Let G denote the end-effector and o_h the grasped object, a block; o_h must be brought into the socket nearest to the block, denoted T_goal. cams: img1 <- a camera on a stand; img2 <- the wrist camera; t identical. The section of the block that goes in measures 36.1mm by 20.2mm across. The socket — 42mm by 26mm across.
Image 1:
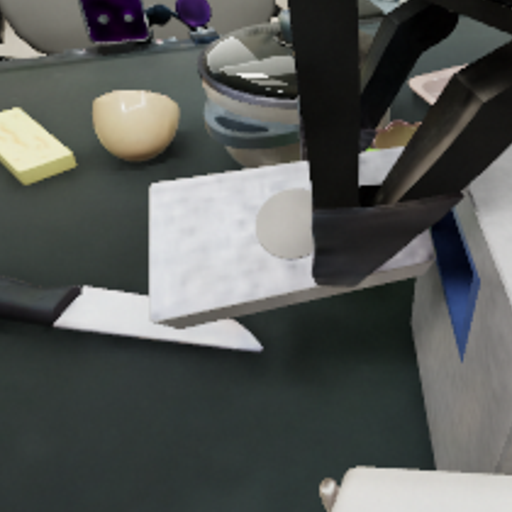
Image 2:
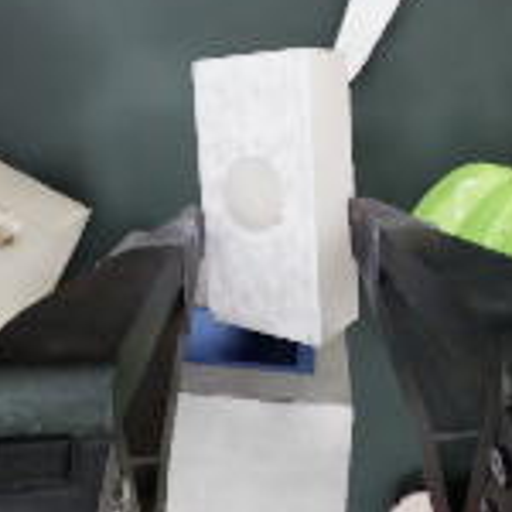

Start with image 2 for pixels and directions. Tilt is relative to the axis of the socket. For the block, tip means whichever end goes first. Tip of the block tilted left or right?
Right
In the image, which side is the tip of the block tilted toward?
Right
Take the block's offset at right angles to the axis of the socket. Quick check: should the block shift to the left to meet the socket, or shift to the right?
It should shift to the left.
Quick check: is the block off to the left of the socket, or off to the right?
It's off to the right.
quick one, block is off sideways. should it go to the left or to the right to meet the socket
to the left
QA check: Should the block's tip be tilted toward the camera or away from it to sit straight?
The tip should be tilted 5° away from the camera.
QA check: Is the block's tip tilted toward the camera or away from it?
The tip is tilted 5° toward the camera.
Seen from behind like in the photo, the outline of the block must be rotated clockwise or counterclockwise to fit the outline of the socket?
counterclockwise
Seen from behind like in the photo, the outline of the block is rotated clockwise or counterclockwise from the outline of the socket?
clockwise
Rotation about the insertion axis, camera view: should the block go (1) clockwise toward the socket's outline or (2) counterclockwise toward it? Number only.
2
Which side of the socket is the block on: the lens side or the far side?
the lens side
